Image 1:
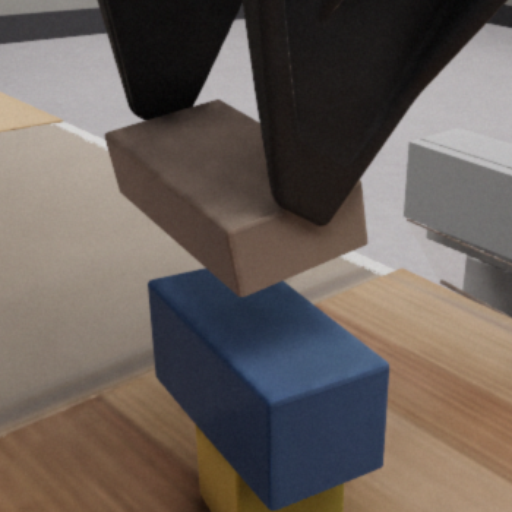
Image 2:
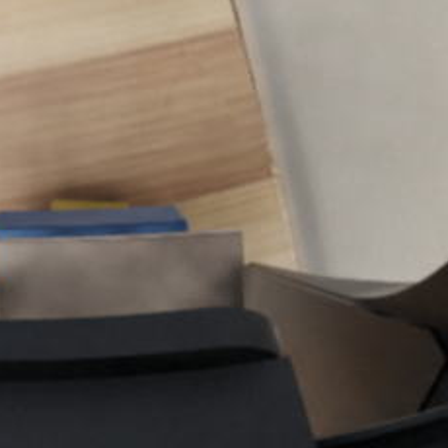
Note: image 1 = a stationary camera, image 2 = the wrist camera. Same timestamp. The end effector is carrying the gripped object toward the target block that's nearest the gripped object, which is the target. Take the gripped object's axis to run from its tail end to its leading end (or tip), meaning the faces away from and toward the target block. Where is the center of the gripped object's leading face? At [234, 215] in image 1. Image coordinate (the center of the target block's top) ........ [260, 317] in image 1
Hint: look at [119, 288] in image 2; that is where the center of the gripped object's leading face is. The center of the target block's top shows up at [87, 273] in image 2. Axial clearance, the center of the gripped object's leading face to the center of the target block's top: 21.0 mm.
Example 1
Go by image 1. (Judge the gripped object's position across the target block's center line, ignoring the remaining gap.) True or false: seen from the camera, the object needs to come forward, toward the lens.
True

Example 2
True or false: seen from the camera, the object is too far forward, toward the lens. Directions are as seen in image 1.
False

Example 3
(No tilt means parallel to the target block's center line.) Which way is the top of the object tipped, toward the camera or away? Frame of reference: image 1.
toward

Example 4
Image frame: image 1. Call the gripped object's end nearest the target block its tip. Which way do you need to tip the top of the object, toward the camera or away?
away

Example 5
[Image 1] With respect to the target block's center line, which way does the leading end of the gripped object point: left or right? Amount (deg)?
right, 8.6 degrees

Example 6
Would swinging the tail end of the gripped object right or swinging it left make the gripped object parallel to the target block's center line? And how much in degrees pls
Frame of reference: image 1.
right, 8.6 degrees

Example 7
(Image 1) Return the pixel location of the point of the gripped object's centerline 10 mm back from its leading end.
[225, 171]

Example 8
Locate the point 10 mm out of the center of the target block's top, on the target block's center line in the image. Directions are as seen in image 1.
[259, 275]

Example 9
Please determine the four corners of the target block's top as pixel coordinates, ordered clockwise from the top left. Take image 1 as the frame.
[144, 279], [254, 255], [393, 360], [268, 402]

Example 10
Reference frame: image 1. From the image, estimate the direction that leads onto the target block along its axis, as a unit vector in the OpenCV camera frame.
[-0.06, 0.87, 0.49]

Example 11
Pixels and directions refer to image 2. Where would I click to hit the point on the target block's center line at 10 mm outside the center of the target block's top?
[88, 283]

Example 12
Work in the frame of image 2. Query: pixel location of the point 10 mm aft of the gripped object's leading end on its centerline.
[120, 294]

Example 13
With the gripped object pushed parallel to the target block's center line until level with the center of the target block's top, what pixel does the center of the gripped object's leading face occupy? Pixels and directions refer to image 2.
[114, 267]

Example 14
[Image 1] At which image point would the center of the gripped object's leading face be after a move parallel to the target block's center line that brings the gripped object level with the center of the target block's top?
[237, 304]
